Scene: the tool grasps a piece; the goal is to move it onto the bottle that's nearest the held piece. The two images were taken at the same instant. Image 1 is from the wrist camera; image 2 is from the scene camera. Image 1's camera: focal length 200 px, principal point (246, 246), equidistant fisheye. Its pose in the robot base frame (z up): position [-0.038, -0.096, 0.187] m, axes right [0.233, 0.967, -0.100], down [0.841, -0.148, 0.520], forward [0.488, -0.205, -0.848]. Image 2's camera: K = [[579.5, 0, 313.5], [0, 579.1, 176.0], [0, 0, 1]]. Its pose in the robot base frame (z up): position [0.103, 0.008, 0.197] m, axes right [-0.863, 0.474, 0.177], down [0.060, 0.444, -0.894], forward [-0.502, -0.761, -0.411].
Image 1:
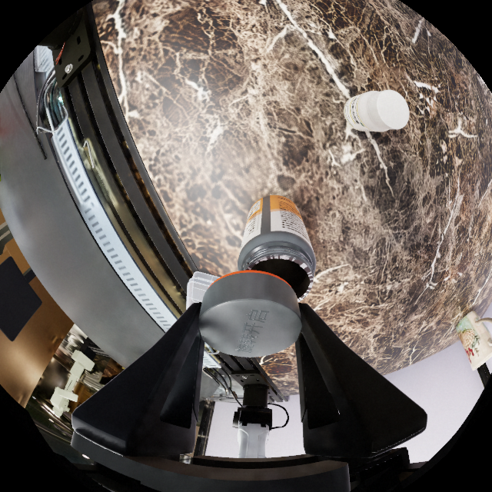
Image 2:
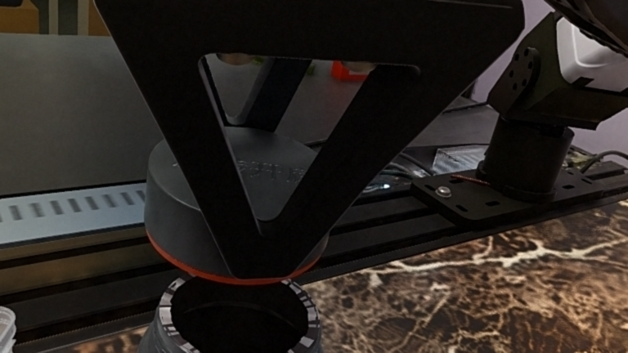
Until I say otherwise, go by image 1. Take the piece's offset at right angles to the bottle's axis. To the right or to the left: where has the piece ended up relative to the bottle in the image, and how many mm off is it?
To the left, 15.2 mm
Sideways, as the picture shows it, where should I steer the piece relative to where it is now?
Further right
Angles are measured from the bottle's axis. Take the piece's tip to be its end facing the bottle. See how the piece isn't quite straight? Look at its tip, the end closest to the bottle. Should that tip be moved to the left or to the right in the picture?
Right
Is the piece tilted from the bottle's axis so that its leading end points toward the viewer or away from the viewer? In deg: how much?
0°
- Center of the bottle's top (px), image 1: (277, 284)
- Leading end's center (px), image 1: (250, 305)
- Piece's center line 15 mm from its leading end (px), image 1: (249, 327)
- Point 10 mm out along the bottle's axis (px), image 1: (278, 296)
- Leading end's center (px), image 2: (237, 226)
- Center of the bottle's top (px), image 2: (241, 309)
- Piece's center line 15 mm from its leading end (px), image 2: (245, 180)
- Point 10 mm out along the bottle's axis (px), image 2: (246, 279)
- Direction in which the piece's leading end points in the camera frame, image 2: [-0.20, 0.85, 0.48]
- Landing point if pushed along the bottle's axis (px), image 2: (230, 276)
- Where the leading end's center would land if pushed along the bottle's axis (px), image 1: (252, 284)
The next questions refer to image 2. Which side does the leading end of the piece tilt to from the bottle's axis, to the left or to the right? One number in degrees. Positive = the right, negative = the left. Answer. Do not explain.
-1
